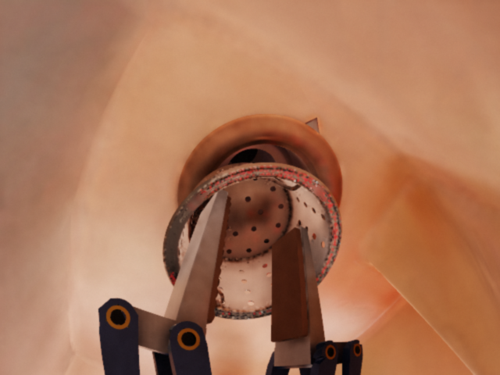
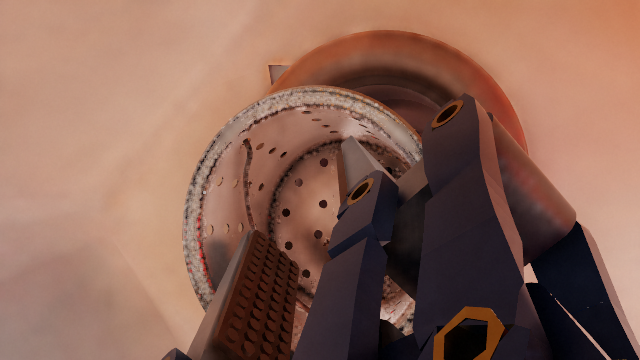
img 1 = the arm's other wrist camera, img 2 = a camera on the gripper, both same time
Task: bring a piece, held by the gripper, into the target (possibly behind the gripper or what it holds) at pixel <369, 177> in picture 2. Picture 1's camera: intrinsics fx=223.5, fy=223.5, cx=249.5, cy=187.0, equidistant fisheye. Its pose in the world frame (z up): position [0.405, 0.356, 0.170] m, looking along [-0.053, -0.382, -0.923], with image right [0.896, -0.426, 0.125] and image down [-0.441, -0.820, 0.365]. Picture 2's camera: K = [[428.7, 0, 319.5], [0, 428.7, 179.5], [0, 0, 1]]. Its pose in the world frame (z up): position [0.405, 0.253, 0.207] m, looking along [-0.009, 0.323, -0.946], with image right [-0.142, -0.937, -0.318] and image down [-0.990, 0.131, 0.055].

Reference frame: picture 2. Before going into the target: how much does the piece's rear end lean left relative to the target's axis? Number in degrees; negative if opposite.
+1.8
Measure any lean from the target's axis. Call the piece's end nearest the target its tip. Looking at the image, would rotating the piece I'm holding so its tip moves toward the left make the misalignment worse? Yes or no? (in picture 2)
No
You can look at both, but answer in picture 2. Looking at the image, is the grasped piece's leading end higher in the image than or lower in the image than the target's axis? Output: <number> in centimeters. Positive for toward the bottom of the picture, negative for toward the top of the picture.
+1.63
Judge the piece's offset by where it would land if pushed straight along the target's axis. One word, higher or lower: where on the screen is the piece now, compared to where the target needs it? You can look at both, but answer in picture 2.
lower
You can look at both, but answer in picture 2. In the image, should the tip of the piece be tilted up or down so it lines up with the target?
up
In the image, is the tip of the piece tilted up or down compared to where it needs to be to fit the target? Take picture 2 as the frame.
down
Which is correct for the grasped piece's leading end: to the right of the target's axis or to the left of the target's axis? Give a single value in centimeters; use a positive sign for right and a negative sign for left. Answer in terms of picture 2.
-0.54
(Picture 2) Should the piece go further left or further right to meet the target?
right
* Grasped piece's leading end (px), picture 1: (241, 216)
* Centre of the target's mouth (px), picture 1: (265, 204)
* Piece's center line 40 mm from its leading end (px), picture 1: (259, 255)
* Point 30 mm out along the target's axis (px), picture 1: (276, 228)
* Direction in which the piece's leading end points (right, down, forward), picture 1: [-0.23, -0.30, 0.93]
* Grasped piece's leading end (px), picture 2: (346, 223)
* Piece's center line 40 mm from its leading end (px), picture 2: (304, 228)
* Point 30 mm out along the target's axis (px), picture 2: (350, 181)
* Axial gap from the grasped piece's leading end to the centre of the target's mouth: 1.52 cm
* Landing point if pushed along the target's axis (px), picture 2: (356, 218)
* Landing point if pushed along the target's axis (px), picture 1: (239, 205)
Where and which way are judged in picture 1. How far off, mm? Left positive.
16.4 mm
